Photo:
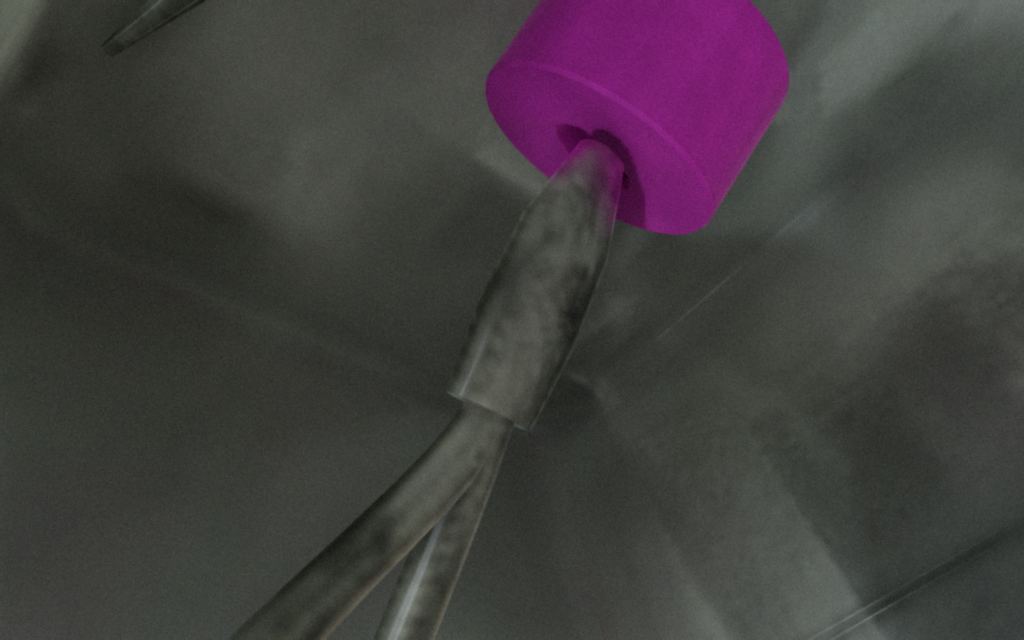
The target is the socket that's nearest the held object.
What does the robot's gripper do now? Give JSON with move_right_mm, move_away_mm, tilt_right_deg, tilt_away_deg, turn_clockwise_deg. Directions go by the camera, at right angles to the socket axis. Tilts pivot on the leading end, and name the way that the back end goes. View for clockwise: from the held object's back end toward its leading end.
{"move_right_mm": -0.8, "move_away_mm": 9.6, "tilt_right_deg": -9, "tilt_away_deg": 3, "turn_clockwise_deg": 0}
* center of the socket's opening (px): (593, 158)
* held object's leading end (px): (602, 155)
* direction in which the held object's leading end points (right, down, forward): [0.40, -0.90, 0.19]
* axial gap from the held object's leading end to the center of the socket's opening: 0.003 m
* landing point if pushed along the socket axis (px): (614, 136)
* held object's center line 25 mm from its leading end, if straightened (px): (492, 322)
